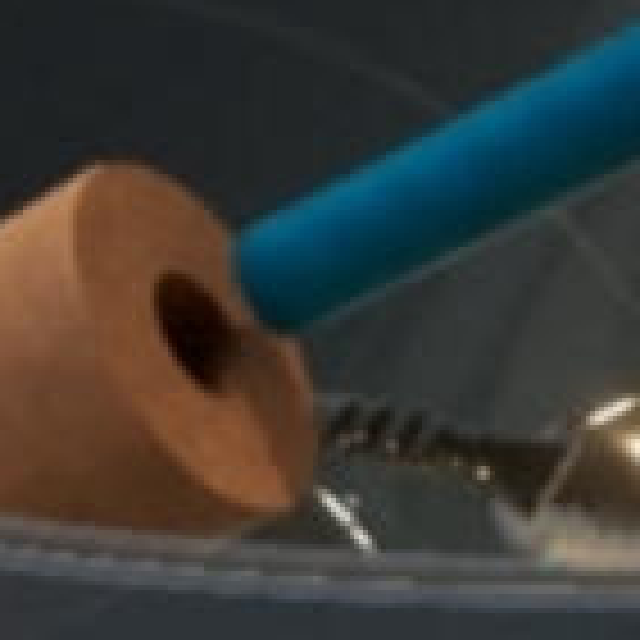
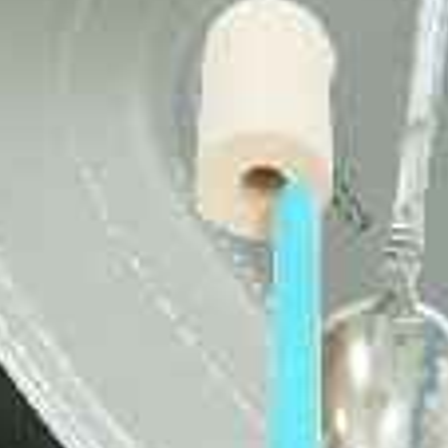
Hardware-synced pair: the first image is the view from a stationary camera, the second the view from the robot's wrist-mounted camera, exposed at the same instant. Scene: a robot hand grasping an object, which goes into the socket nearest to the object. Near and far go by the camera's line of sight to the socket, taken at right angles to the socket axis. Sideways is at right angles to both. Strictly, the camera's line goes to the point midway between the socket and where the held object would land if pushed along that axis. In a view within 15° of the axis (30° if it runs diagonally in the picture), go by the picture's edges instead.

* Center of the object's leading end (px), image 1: x=259, y=290
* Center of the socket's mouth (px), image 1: x=200, y=336
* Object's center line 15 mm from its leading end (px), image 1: x=456, y=189
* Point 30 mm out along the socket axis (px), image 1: x=606, y=106
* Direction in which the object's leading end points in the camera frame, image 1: [-0.85, 0.33, 0.41]
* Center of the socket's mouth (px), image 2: x=263, y=186
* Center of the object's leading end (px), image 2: x=297, y=196
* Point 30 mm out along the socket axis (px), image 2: x=261, y=299
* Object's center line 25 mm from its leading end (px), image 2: x=295, y=295
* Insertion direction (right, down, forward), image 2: [0.03, -0.62, 0.78]
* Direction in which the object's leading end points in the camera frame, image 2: [0.04, -0.65, 0.76]
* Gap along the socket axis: 2.2 mm
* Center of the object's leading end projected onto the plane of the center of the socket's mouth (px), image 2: x=297, y=189
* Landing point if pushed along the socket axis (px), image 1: x=231, y=305
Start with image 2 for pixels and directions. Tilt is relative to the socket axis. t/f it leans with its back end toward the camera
false
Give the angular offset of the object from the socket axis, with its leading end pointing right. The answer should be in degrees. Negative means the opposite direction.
1
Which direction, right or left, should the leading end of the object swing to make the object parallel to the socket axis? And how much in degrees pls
1° left
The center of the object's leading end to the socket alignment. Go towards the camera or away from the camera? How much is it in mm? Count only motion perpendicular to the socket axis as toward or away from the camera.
0.5 mm towards
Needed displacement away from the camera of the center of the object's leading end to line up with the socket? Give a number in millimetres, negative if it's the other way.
-0.5
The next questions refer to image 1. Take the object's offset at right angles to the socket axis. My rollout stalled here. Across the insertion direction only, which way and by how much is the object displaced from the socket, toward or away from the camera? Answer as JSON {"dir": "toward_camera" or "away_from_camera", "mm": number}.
{"dir": "away_from_camera", "mm": 5.7}
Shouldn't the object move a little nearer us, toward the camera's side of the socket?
Yes
